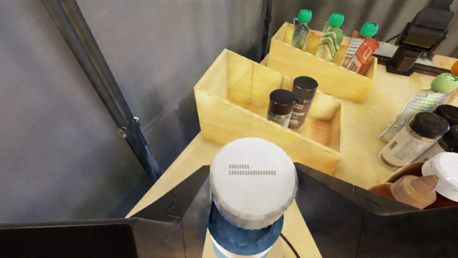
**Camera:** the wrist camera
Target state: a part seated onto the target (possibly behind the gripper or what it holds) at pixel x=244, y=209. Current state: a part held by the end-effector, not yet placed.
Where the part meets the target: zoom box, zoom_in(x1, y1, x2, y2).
zoom_in(160, 98, 320, 258)
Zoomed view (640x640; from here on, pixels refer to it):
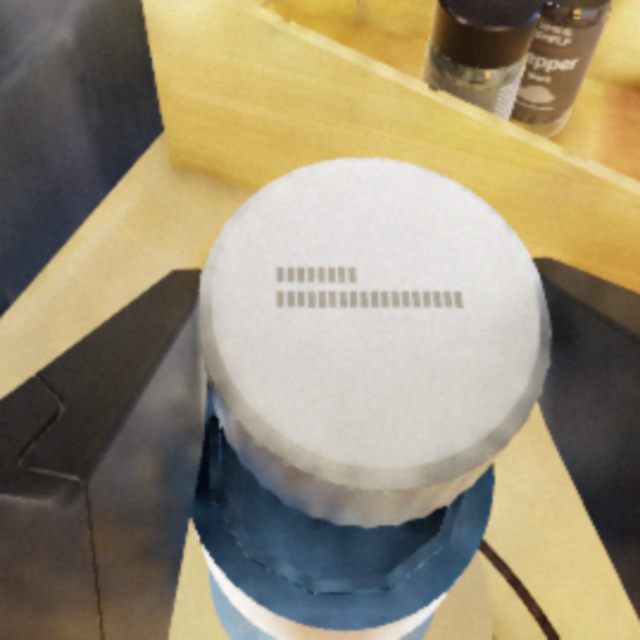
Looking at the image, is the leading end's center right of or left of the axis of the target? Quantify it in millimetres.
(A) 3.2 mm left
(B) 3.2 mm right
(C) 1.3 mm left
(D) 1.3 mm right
D
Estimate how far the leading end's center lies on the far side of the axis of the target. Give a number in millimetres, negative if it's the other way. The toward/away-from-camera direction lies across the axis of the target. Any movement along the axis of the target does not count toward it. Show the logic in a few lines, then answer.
Leading end at (358, 365), target at (337, 446)
Gap along the axis ≈ 4.6 mm
Pushed straight on, it lands at (356, 379)
Its miss has a component of 69.3 px away from the camera
Scale that way ≈ 7.11 px/mm
Offset = 69.3 / 7.11 = 9.7 mm
So: 9.7
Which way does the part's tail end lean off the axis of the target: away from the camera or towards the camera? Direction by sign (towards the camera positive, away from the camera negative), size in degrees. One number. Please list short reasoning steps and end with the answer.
If it were straight, the part would be seen about 25° from end-on
It's seen about 21° from end-on
Its tail end leans 25 - 21 = 4° towards the camera, so its leading end points away from the camera
So: 4
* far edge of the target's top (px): (354, 328)
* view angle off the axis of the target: 20 degrees
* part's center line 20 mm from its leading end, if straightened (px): (369, 291)
